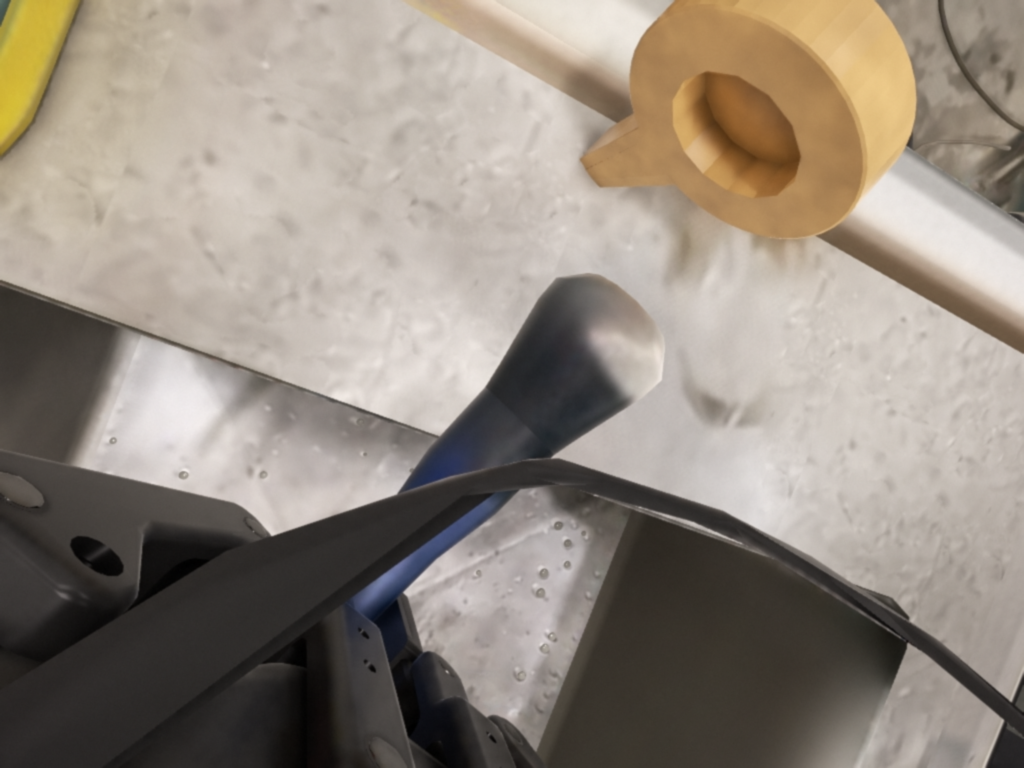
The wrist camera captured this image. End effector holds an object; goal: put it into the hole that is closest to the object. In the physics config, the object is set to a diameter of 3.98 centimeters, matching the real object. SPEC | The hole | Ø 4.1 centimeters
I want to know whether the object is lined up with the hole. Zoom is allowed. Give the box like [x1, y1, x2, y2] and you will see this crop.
[350, 0, 970, 620]
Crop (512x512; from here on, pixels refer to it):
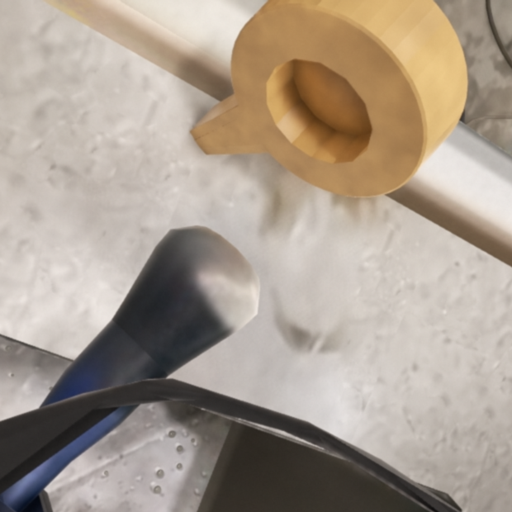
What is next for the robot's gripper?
Shift the object 10.5 mm to the left and 4.4 mm nearer to the camera. Then slide it straight in.
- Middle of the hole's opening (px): (315, 115)
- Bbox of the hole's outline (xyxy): [266, 59, 371, 163]
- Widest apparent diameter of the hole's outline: 122 px
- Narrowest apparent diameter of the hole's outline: 82 px
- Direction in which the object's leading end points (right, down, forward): [0.70, -0.71, 0.06]
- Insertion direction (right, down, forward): [0.68, -0.73, 0.10]
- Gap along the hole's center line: 55.3 mm
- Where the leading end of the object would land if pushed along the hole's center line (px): (332, 142)
